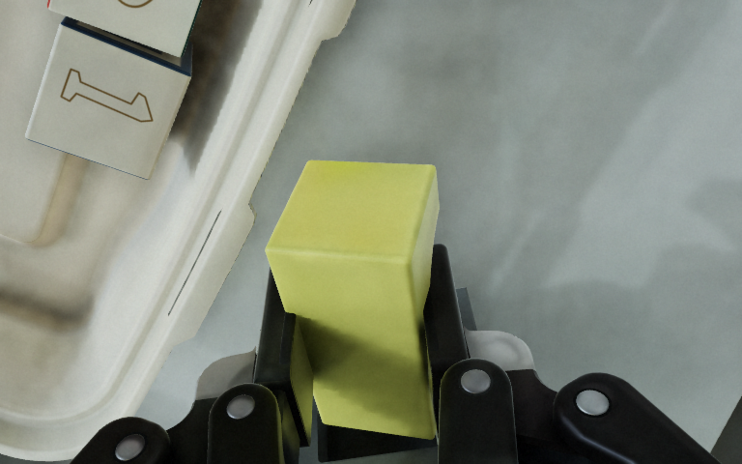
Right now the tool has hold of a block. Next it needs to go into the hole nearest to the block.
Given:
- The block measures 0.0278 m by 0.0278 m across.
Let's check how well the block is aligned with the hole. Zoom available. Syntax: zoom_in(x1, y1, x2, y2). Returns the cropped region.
zoom_in(230, 94, 600, 464)
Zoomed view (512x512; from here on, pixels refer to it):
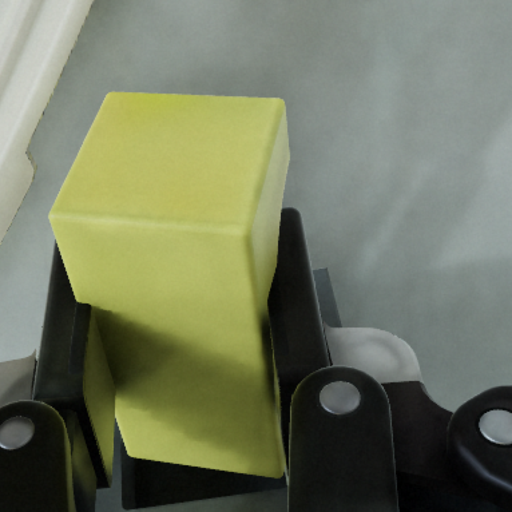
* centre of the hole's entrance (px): (198, 427)
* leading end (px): (220, 402)
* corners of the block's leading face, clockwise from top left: (167, 334), (308, 349), (283, 481), (127, 458)
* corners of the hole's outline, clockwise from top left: (119, 375), (267, 354), (289, 487), (122, 511)
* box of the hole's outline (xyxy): [119, 354, 289, 511]
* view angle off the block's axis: 35 degrees
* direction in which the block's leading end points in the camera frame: [0.13, 0.73, 0.67]
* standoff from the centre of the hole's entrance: 3.6 mm
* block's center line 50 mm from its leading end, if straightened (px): (182, 201)
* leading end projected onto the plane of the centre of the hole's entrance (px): (223, 414)
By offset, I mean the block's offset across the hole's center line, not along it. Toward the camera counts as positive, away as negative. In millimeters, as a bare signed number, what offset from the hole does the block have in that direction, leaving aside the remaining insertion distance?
-1.8
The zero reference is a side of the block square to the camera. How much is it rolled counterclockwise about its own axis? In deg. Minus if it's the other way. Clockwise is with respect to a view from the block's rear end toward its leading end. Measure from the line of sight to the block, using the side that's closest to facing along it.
-22
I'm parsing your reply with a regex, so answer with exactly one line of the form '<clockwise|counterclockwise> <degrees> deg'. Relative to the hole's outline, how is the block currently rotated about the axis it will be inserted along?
clockwise 18 deg
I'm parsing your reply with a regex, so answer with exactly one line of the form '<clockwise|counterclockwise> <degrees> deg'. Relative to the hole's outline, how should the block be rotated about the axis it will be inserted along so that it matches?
counterclockwise 18 deg
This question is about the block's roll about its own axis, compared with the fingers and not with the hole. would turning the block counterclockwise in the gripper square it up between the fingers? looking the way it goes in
yes
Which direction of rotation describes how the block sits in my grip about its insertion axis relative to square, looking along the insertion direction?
Clockwise
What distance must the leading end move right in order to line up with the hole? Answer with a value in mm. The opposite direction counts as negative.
-4.9
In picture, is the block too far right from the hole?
Yes
